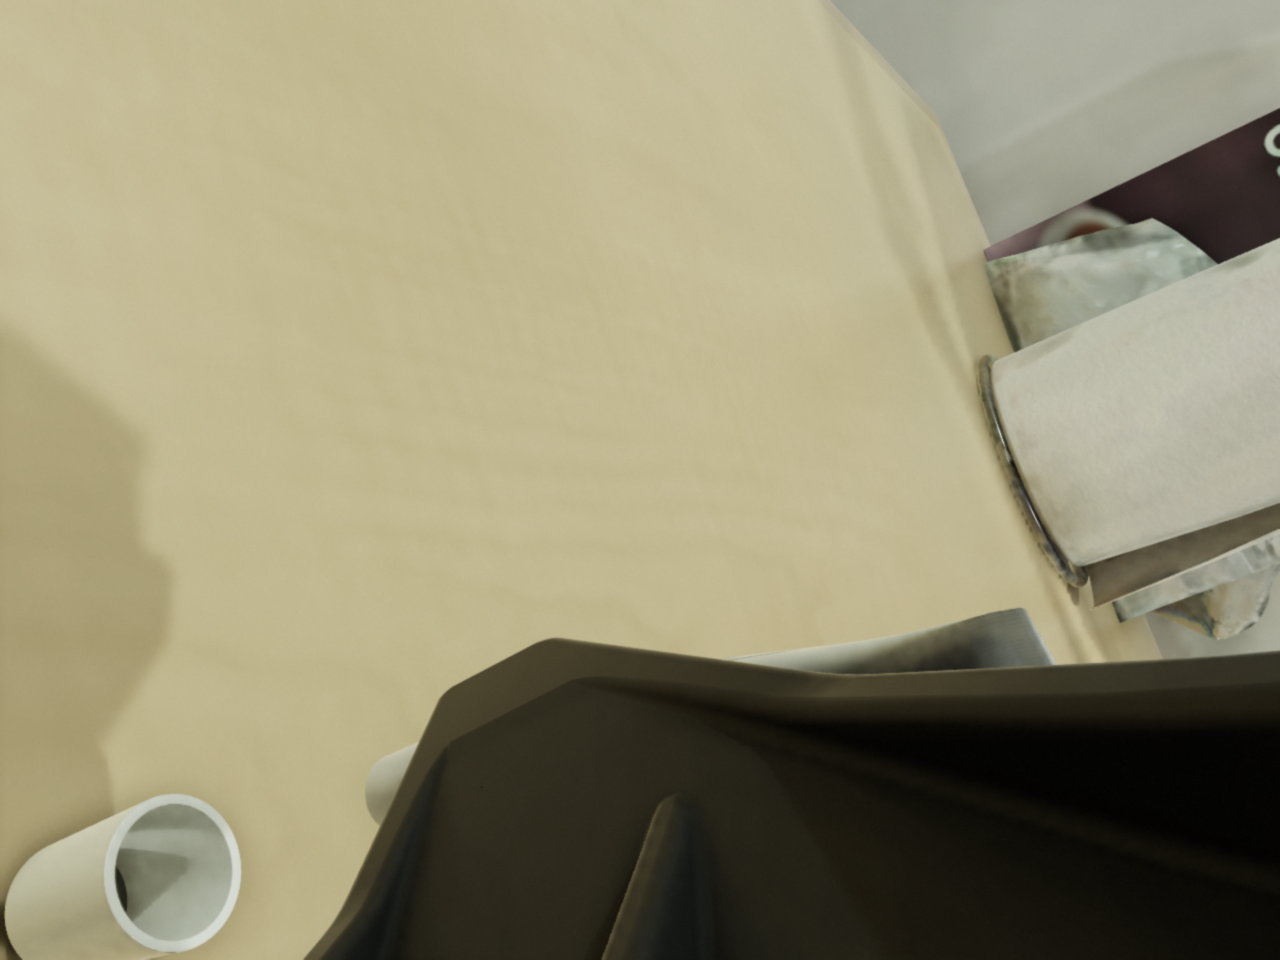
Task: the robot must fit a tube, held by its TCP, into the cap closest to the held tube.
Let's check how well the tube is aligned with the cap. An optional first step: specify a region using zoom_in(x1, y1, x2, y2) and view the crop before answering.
zoom_in(40, 530, 470, 960)
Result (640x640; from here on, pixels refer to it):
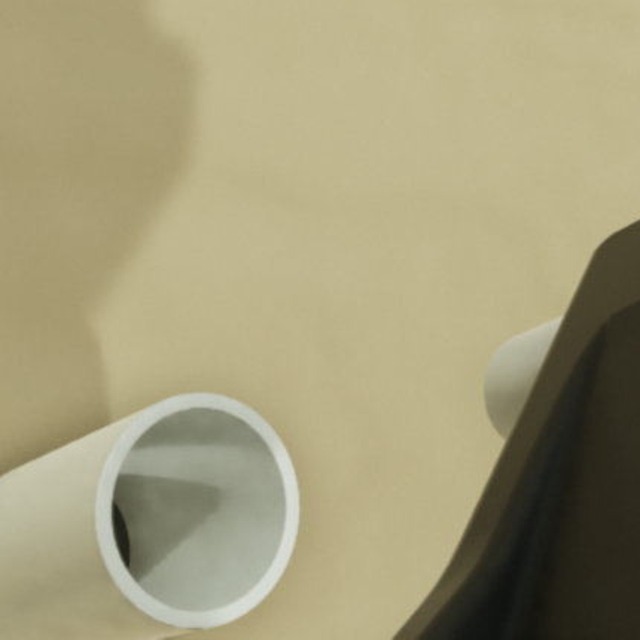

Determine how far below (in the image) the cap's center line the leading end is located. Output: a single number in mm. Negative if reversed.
-1

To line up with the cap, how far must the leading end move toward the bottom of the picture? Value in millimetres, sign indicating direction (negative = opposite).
1

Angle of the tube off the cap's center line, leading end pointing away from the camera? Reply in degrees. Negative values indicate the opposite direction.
1.2

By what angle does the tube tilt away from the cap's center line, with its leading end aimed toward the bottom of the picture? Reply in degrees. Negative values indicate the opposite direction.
-8.0

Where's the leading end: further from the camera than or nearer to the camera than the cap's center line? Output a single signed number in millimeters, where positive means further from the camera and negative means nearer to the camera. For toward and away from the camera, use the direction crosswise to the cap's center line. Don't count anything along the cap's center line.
8

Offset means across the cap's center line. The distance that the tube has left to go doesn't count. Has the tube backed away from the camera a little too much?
Yes
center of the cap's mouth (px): (203, 507)
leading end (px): (517, 391)
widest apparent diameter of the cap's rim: 203 px
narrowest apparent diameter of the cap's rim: 172 px
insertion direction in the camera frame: [-0.81, 0.36, 0.46]
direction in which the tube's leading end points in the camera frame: [-0.83, 0.23, 0.50]
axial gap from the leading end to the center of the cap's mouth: 22 mm
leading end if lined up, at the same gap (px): (432, 433)
